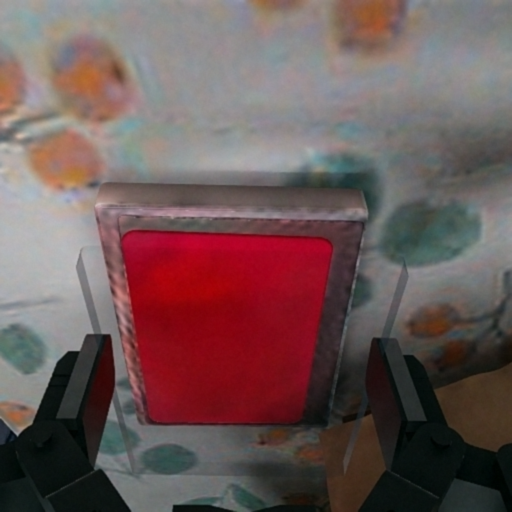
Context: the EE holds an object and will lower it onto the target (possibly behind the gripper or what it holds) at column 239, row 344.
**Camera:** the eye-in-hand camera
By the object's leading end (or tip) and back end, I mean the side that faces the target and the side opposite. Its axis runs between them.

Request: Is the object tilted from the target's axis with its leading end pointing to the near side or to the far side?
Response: Near side
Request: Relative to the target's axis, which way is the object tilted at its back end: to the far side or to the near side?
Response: Far side
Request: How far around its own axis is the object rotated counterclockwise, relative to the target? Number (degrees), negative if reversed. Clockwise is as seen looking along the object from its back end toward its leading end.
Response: 0
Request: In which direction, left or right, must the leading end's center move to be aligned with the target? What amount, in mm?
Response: 1.7 mm left
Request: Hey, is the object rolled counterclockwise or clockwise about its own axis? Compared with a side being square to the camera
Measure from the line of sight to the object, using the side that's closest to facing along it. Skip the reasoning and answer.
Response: Clockwise
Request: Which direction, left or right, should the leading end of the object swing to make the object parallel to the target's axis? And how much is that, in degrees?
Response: 1 degree left
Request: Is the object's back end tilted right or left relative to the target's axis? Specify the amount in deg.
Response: 1 degree left
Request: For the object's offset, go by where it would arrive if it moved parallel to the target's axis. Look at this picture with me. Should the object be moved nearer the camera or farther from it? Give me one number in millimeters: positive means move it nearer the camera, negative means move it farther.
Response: -8.8 mm
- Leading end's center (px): [244, 383]
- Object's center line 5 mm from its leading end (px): [244, 396]
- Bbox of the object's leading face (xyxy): [78, 245, 420, 464]
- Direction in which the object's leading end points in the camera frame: [-0.01, -0.73, 0.68]
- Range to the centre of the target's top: 21.4 cm
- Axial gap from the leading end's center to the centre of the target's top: 22.4 mm
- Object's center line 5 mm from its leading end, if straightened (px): [244, 396]
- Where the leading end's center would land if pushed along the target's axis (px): [243, 329]
